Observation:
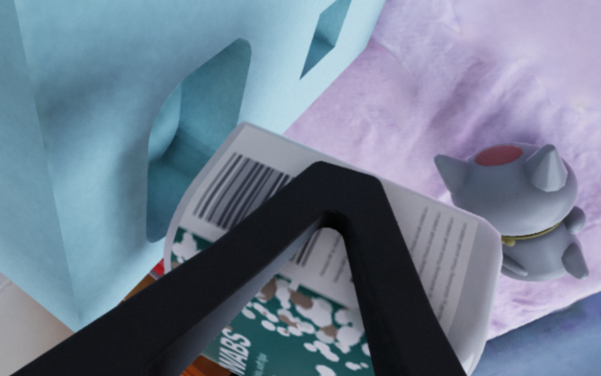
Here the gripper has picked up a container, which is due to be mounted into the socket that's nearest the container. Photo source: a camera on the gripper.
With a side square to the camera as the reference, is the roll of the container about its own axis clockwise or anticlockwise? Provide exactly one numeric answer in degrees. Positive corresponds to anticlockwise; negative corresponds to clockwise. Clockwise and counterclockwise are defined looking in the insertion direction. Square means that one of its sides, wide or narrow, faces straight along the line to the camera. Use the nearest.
-31
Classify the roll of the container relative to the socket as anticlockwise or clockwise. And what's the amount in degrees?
Anticlockwise, 1°
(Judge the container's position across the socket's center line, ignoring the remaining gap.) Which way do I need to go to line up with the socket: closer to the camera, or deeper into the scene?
Deeper into the scene.
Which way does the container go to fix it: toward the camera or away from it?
Away from the camera, 4.5 mm.
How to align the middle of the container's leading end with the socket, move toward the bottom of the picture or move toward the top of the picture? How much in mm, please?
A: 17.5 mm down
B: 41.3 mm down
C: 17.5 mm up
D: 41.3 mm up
C
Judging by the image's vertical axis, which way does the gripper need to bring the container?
Up
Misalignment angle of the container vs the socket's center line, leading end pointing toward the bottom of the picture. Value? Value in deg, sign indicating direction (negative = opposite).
9
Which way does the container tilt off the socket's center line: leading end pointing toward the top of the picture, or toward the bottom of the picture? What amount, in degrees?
Down, 9°
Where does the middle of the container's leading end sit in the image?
(210, 236)
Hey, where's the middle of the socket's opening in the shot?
(197, 149)
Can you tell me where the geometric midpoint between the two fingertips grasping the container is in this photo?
(324, 256)
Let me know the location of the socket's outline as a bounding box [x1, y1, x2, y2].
[146, 37, 250, 242]
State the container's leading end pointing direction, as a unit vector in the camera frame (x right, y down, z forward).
[-0.89, -0.39, 0.23]
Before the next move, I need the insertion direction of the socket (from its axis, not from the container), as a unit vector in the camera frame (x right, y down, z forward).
[-0.82, -0.52, 0.24]
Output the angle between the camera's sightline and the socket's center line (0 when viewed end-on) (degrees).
69°
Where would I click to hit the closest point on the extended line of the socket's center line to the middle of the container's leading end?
(250, 184)
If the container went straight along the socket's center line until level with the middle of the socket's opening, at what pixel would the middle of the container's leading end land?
(156, 199)
